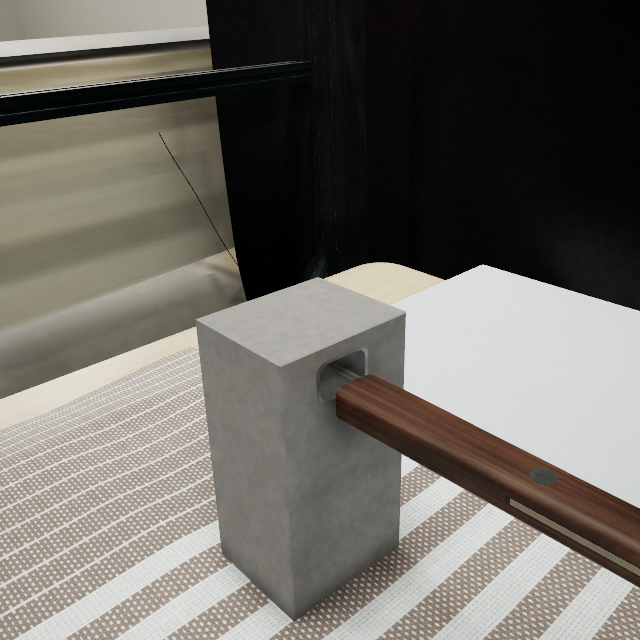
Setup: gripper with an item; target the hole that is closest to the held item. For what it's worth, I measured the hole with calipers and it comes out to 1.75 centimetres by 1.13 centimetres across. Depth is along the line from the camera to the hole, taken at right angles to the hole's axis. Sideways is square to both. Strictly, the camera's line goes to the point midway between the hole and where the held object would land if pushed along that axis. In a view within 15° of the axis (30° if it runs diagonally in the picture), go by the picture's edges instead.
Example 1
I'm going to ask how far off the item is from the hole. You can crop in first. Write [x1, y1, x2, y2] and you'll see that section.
[290, 330, 530, 570]
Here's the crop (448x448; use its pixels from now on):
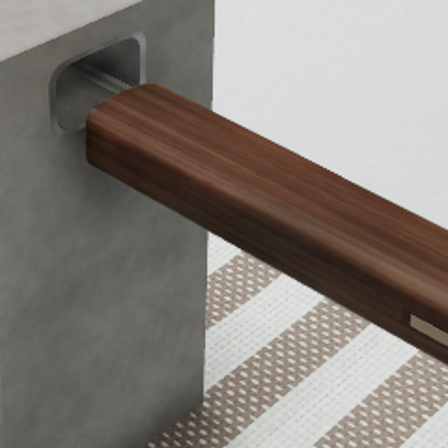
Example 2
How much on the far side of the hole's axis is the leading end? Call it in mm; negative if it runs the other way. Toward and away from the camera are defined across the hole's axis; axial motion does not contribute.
3.6
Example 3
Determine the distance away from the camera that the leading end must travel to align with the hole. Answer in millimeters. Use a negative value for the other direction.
-3.6
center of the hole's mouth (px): (99, 83)
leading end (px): (114, 118)
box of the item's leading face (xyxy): [78, 79, 148, 157]
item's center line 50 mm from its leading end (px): (389, 265)
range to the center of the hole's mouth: 19.5 cm
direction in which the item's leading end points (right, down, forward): [-0.66, -0.30, 0.69]
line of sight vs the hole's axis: 50 degrees
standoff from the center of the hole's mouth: 2.8 mm
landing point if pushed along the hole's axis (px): (101, 111)
